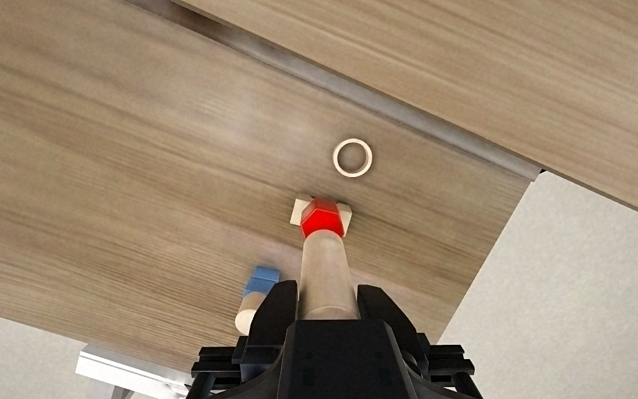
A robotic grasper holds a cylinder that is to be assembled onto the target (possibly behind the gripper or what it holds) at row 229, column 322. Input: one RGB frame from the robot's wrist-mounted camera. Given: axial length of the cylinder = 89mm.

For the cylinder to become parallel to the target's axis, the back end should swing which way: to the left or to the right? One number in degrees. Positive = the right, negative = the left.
0
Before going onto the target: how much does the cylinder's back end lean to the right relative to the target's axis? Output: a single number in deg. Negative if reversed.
0
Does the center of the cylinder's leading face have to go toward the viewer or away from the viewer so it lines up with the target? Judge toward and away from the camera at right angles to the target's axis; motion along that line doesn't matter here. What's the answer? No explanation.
Away
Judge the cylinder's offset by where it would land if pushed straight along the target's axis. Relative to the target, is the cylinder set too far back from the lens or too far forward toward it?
Too far forward toward the lens, 4.3 mm.
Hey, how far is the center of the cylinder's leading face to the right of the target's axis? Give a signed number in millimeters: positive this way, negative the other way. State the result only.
-0.4
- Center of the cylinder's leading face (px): (323, 247)
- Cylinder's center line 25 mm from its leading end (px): (325, 264)
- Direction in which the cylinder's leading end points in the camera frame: [-0.02, -0.26, 0.96]
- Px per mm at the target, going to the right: 1.1
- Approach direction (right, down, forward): [-0.02, -0.26, 0.97]
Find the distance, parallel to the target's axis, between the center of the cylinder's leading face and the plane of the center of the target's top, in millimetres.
Can't tell exactly at this size: roughly 28 to 54 mm. A closer look would settle it.
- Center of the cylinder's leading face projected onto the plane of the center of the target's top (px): (321, 225)
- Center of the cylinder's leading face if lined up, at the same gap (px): (324, 252)
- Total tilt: 1°
